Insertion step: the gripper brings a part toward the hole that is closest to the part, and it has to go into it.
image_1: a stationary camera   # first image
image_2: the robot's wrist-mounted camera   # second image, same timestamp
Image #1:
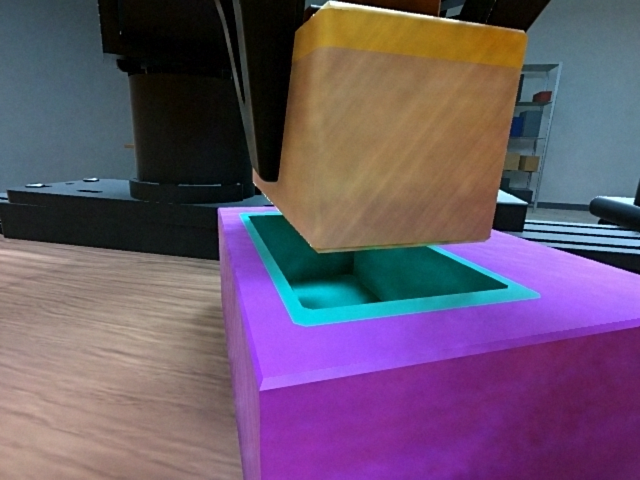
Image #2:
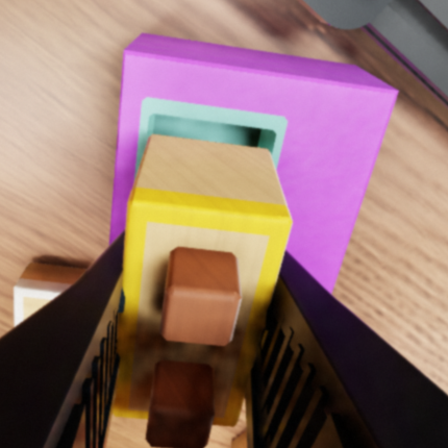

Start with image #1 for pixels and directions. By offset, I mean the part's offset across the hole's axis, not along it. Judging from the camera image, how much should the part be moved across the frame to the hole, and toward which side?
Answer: 0.8 mm toward the right
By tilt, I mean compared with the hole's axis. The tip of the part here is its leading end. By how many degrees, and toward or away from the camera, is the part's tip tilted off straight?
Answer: 2 degrees, away from the camera.
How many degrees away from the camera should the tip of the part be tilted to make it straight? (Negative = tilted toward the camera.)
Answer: -2°
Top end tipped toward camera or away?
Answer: toward
